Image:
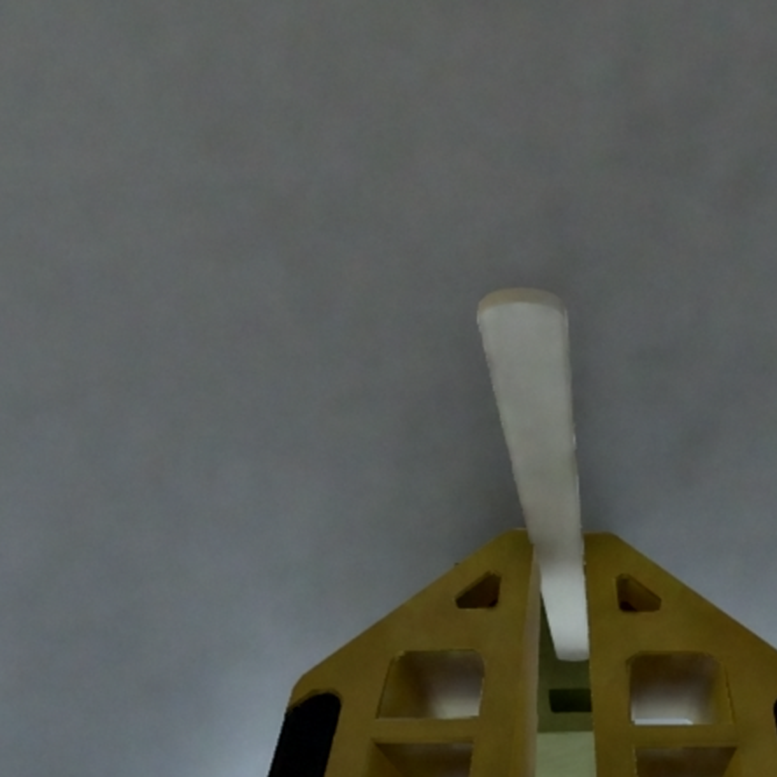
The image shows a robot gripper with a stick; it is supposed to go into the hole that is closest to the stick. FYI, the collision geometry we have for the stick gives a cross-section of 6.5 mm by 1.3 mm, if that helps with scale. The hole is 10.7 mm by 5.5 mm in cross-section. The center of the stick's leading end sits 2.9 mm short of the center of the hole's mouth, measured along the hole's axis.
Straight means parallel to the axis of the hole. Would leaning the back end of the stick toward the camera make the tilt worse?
Yes

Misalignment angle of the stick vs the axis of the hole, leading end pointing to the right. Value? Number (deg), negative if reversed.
+5

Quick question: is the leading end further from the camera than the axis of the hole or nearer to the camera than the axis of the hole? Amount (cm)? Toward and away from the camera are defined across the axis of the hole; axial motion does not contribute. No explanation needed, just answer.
further, 0.74 cm

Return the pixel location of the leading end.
(573, 657)

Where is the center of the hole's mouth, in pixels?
(575, 700)

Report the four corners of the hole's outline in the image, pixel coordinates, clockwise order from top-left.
(547, 688), (599, 688), (603, 711), (551, 713)

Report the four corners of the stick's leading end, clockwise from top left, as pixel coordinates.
(559, 654), (587, 654), (587, 660), (559, 660)

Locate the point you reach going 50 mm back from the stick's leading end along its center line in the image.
(564, 599)

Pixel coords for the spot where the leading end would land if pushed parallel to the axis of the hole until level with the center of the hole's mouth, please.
(570, 665)

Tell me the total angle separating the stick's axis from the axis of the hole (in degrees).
26°

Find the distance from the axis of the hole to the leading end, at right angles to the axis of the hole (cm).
0.82 cm
